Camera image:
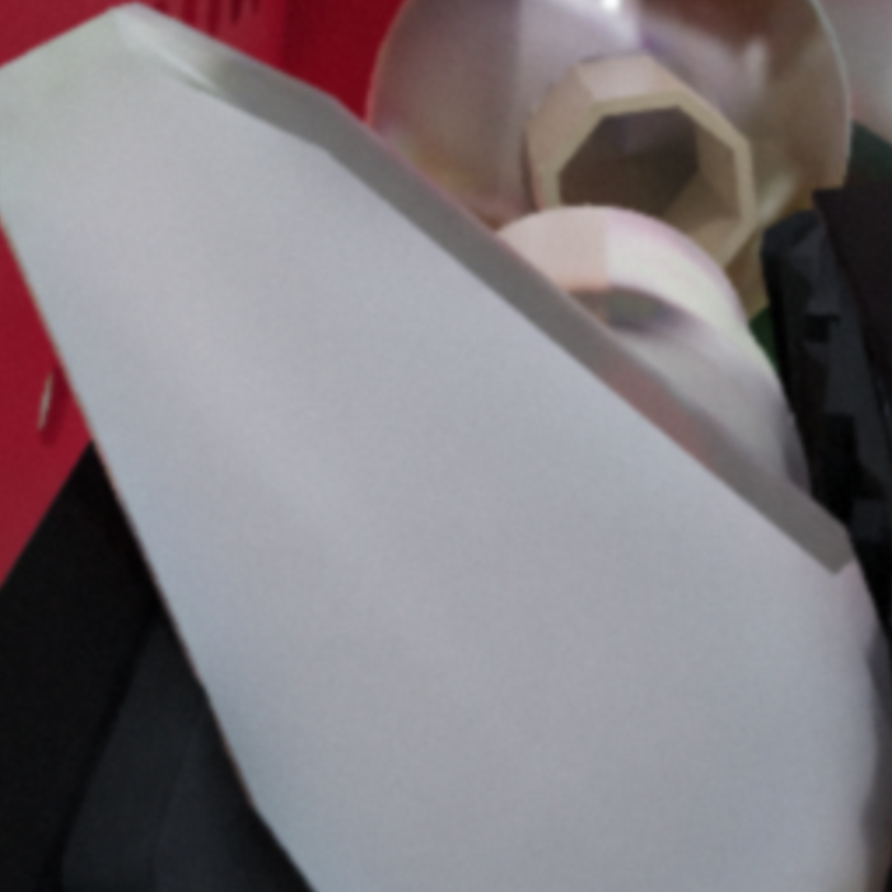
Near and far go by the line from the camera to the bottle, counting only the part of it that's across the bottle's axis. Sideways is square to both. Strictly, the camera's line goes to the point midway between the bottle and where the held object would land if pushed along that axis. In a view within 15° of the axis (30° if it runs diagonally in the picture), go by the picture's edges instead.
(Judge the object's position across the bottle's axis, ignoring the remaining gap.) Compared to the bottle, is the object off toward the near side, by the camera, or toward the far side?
Toward the far side, 2 mm.
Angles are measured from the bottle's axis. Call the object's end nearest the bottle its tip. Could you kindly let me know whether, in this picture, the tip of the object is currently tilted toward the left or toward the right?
The tip is tilted toward the right.
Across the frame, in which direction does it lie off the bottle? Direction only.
left
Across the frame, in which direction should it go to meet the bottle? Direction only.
right
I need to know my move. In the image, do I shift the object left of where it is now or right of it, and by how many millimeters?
Right of it, 10 mm
